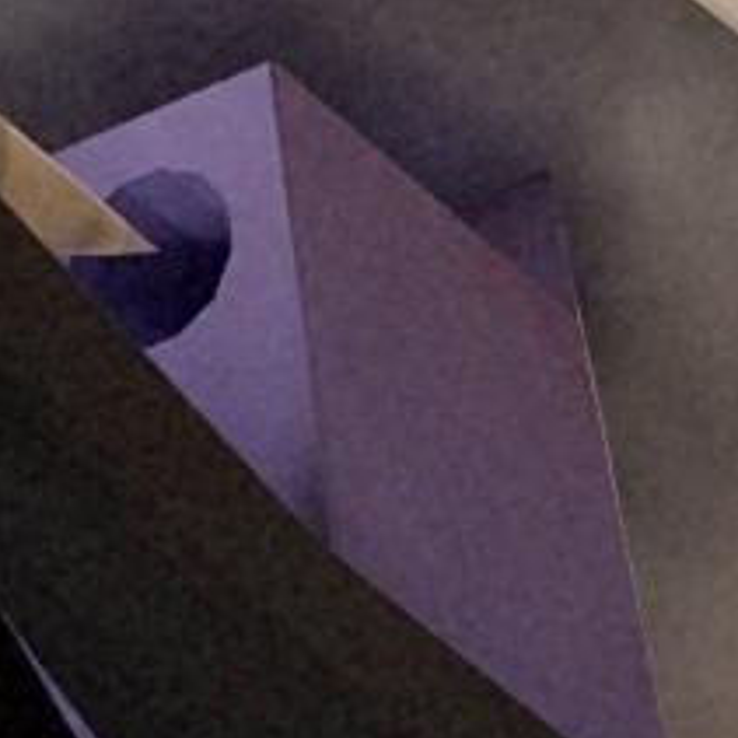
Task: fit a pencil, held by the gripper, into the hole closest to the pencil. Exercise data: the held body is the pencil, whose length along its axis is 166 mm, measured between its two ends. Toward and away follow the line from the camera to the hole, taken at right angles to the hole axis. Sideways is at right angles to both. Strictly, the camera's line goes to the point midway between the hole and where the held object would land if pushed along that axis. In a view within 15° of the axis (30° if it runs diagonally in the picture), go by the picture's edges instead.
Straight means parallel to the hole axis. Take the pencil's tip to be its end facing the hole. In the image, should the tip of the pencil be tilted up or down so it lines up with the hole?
down
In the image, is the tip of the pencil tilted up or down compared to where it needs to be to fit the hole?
up
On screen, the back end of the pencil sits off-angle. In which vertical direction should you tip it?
Up
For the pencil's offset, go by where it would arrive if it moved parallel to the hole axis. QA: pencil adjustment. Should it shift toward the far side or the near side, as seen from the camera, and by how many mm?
Far side, 5.9 mm
